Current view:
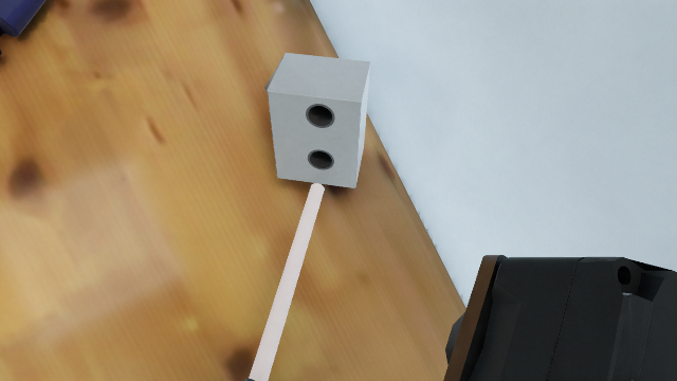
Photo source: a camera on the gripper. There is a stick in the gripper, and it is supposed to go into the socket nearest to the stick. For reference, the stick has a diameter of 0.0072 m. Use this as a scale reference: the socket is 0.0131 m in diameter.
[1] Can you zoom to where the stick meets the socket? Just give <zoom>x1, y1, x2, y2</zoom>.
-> <zoom>280, 120, 400, 240</zoom>
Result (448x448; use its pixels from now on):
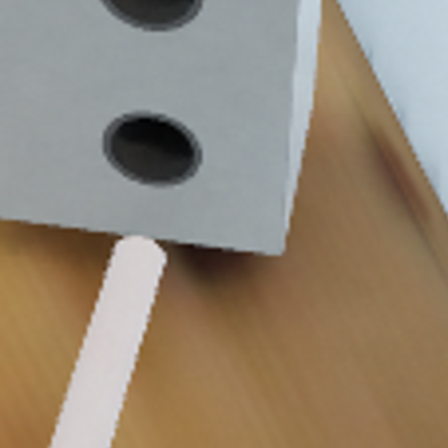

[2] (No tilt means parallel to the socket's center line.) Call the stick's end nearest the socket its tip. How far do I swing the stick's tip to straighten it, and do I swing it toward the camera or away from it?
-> 3°, away from the camera

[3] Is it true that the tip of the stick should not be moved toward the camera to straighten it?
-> Yes

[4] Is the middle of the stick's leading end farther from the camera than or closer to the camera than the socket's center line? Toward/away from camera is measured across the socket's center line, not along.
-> closer

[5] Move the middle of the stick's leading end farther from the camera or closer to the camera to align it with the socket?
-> farther
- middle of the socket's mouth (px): (151, 150)
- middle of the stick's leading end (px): (140, 251)
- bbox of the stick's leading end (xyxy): [115, 234, 165, 268]
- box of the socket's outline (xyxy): [110, 118, 193, 181]
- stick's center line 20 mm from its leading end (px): (105, 363)
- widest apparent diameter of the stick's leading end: 51 px
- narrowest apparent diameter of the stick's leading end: 32 px
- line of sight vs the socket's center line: 44°
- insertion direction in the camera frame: [0.17, -0.72, 0.68]
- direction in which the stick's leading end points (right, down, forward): [0.20, -0.75, 0.64]
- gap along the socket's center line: 27.6 mm
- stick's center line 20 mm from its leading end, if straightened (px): (110, 359)
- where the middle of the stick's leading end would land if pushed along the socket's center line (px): (177, 122)
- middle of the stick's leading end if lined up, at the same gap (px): (114, 279)
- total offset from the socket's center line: 7.6 mm
